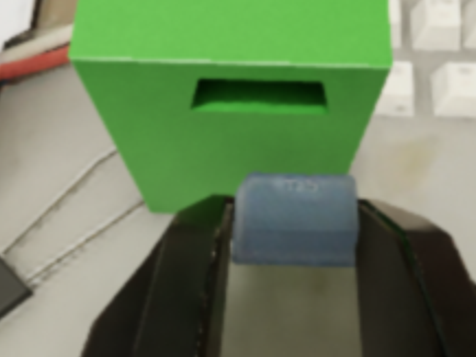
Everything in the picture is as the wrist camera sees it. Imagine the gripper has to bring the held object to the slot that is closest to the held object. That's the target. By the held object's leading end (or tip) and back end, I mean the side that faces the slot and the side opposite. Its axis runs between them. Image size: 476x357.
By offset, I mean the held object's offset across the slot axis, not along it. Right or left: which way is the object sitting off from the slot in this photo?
right
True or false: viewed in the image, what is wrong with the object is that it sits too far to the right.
True
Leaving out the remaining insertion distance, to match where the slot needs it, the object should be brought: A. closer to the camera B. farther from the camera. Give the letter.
A
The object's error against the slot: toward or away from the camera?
Away
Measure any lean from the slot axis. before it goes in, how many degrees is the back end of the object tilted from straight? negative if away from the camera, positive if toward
+12°
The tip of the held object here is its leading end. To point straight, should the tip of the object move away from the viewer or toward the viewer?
toward
